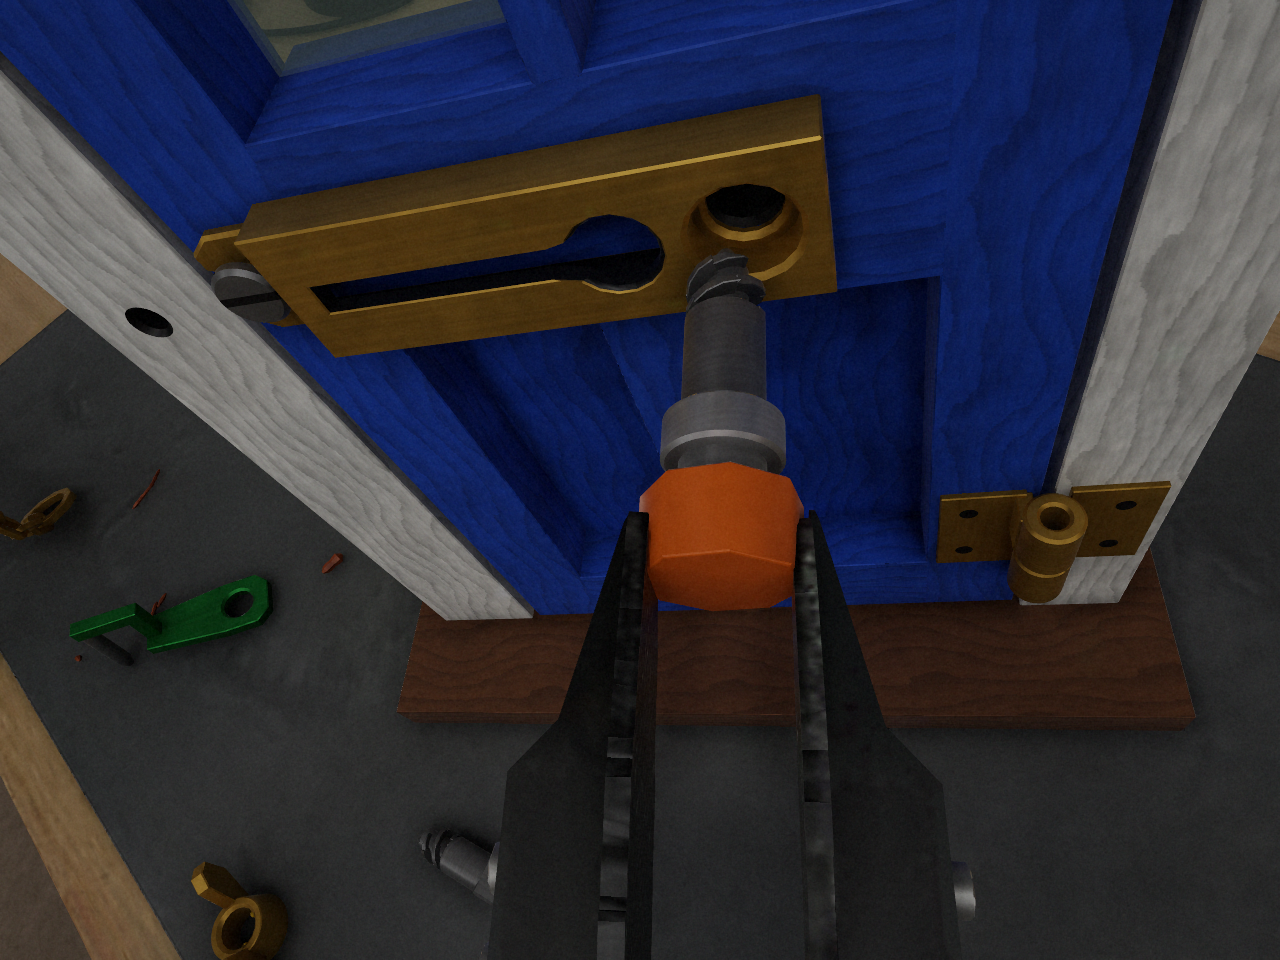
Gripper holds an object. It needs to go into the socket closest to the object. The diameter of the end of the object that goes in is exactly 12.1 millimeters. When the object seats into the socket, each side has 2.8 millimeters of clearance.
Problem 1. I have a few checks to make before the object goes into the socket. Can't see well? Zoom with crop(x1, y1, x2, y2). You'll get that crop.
crop(540, 110, 920, 490)
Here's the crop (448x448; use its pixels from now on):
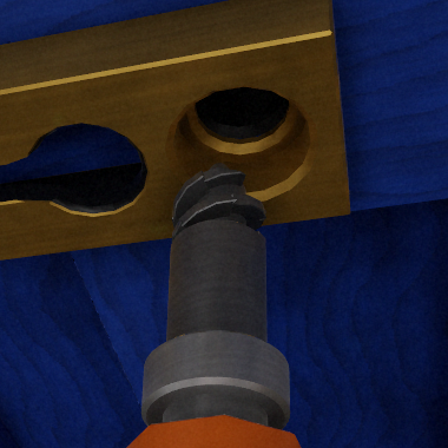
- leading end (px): [219, 167]
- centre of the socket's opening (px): [241, 146]
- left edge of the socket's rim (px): [172, 147]
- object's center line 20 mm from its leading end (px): [217, 290]
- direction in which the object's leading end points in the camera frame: [0.06, -0.89, 0.46]
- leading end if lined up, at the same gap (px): [241, 151]
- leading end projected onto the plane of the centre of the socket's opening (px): [219, 162]
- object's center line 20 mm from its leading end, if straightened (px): [216, 283]
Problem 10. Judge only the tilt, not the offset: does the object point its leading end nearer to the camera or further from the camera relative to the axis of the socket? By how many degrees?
4° nearer
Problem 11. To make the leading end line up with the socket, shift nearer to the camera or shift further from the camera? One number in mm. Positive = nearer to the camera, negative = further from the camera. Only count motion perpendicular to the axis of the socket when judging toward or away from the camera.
2.7
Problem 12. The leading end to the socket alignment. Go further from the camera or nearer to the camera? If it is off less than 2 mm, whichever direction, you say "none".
nearer
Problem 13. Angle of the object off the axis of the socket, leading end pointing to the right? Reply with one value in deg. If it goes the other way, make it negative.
0
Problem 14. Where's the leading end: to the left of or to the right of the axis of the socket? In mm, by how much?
2.8 mm left
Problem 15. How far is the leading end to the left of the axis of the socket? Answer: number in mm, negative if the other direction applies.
2.8
